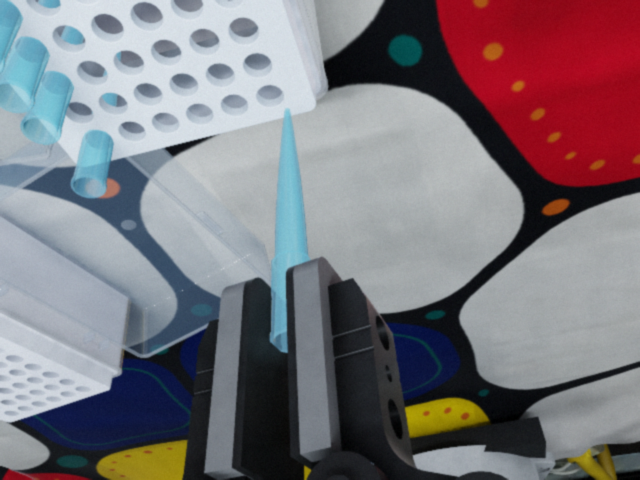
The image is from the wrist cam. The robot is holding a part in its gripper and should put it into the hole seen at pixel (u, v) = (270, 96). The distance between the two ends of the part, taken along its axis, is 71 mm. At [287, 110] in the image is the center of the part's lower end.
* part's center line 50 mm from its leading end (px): [291, 255]
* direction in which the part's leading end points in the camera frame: [-0.05, -0.77, 0.64]
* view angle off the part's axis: 37 deg
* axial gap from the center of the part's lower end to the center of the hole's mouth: 9 mm
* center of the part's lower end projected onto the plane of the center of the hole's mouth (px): [286, 90]
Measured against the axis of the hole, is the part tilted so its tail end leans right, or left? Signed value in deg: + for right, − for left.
-1
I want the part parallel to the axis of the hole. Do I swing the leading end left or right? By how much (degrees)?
left, 1 deg
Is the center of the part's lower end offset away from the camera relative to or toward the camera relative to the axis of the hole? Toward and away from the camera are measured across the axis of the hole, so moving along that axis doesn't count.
toward
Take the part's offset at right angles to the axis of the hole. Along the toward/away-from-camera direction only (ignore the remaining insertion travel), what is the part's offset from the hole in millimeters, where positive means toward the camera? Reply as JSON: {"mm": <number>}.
{"mm": 2}
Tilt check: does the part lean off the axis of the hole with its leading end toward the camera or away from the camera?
away
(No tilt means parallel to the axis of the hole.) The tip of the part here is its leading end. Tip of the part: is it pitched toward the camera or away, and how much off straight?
Away, 2°
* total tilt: 2 deg
